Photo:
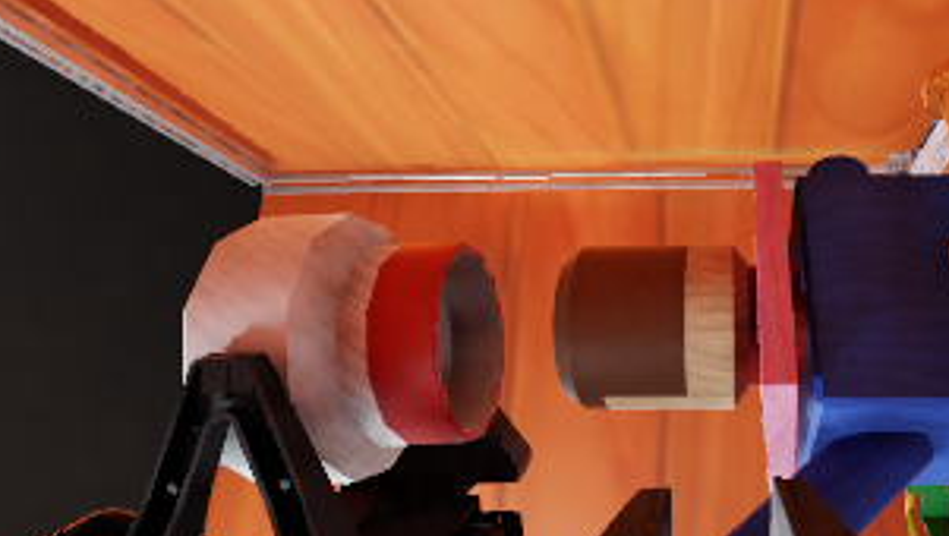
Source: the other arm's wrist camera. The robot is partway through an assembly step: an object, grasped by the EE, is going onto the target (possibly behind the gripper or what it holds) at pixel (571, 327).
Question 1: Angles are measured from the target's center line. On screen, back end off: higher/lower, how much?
Lower, 3°
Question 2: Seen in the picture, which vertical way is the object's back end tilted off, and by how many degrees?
Down, 3°
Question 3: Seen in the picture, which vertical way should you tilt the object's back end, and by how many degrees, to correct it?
Up, 3°
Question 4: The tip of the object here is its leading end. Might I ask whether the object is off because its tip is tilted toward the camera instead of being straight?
No
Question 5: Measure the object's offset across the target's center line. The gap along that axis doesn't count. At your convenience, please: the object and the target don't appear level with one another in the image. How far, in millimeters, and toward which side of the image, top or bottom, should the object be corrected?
Toward the top, 3.9 mm
